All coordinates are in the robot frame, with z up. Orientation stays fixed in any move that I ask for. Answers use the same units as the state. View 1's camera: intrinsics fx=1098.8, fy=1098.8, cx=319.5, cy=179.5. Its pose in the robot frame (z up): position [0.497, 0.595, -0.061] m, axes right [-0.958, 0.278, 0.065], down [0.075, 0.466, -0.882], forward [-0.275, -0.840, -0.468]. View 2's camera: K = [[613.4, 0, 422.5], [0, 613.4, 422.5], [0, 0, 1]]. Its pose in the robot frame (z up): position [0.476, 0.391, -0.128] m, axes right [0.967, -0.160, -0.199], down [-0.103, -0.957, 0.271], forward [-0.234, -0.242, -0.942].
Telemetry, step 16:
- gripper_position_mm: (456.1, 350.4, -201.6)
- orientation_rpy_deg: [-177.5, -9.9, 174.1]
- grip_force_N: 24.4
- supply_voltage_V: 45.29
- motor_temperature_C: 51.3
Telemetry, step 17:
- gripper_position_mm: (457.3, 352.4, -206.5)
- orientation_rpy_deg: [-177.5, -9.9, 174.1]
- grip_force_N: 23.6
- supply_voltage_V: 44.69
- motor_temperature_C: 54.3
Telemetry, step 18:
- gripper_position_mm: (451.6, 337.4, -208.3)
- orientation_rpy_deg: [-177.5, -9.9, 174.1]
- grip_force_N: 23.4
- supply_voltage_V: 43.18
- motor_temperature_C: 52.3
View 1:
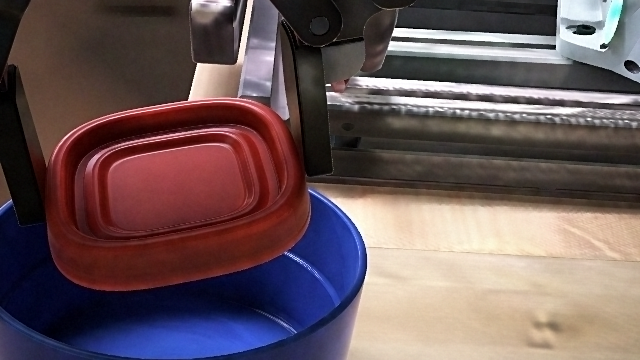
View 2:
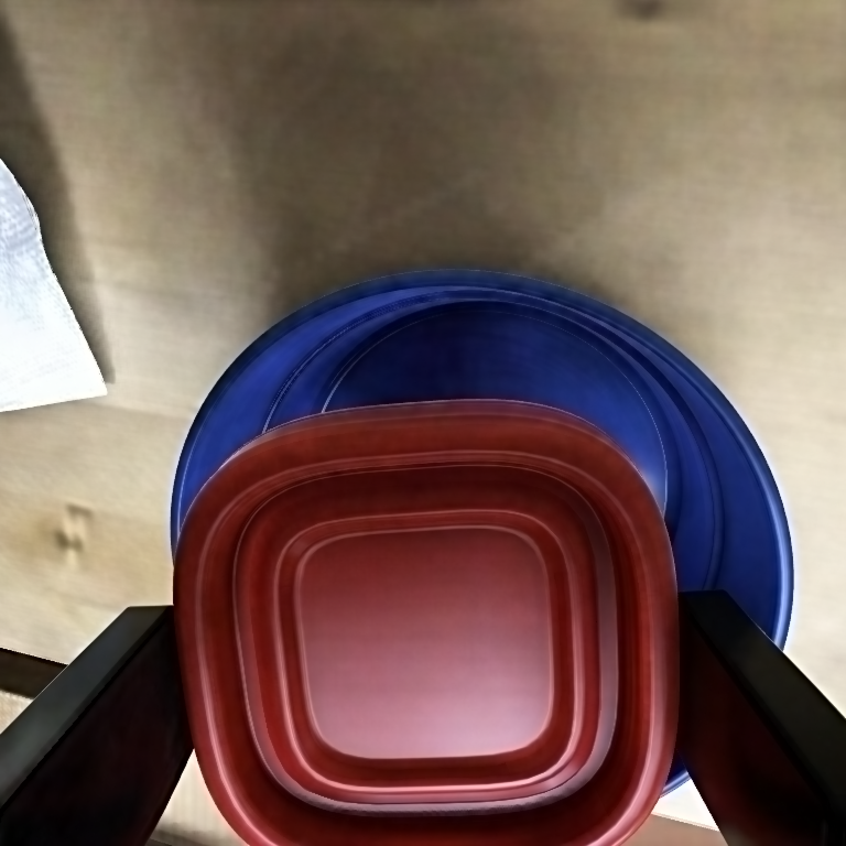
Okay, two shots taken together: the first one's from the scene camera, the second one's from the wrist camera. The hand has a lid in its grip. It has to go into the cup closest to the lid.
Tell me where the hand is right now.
(451.6, 337.4, -208.3)
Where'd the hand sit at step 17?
(457.3, 352.4, -206.5)
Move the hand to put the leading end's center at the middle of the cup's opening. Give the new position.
(451.2, 336.3, -223.2)
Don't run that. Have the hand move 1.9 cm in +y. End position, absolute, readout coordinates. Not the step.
(451.6, 356.4, -208.3)
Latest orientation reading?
[-177.5, -9.9, 174.1]
